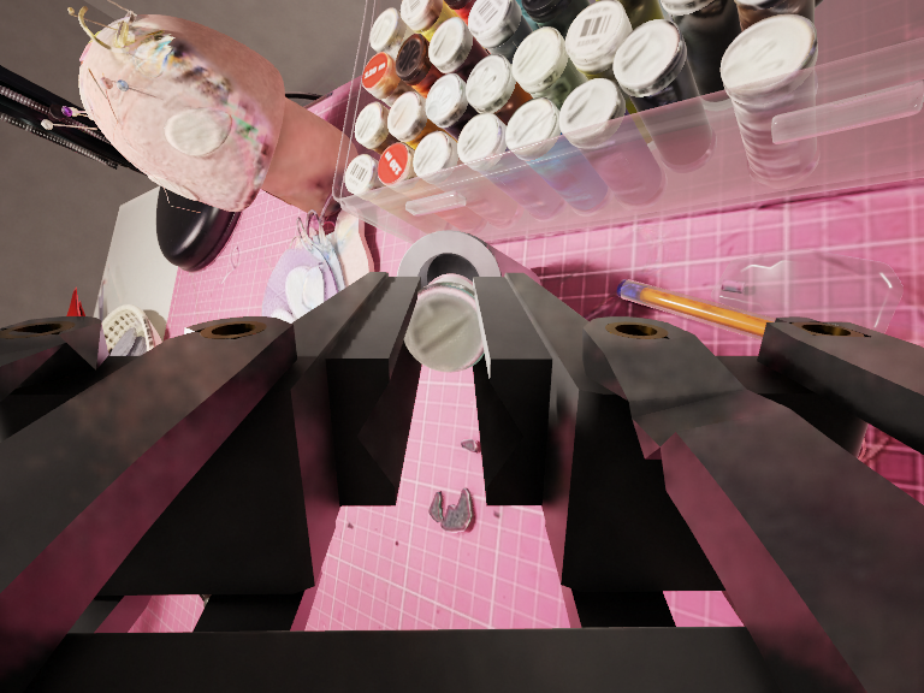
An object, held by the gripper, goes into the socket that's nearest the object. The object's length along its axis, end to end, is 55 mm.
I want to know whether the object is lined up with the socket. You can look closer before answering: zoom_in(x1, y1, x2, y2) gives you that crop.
zoom_in(380, 220, 540, 380)
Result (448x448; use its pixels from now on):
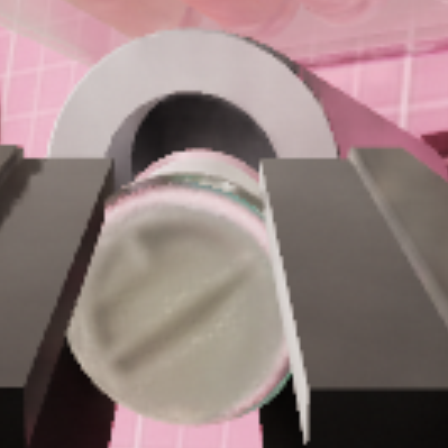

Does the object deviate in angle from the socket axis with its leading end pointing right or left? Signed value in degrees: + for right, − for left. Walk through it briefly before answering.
Leading end at [202, 233]
50 mm back along its center line: [181, 278]
If it were straight, that would be at [149, 318]
The difference has a component of 32.3 px right
At about 12.33 px/mm, that's 32.3 / 12.33 = 2.6 mm
Its rear end leans asin(2.6 / 50) = 3° that way, so its leading end points left
So: -3

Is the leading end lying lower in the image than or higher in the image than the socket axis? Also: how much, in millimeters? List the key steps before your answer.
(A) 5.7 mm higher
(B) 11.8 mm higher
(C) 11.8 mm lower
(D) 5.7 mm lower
Leading end at [202, 233], socket at [192, 182]
Gap along the axis ≈ 3.2 mm
Pushed straight in, it lands at [205, 229]
Its miss has a component of 46.9 px down in the image
Scale that way ≈ 8.3 px/mm
Offset = 46.9 / 8.3 = 5.7 mm
So: D

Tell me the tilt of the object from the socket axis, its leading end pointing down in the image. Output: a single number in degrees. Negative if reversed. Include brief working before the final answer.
Leading end at [202, 233]
50 mm back along its center line: [181, 278]
If it were straight, that would be at [149, 318]
The difference has a component of 40.0 px up in the image
At about 12.19 px/mm, that's 40.0 / 12.19 = 3.3 mm
Its rear end leans asin(3.3 / 50) = 4° that way, so its leading end points down in the image
So: 4
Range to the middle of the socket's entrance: 15.7 cm
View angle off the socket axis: 8°
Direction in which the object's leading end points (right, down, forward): [0.01, -0.16, 0.99]
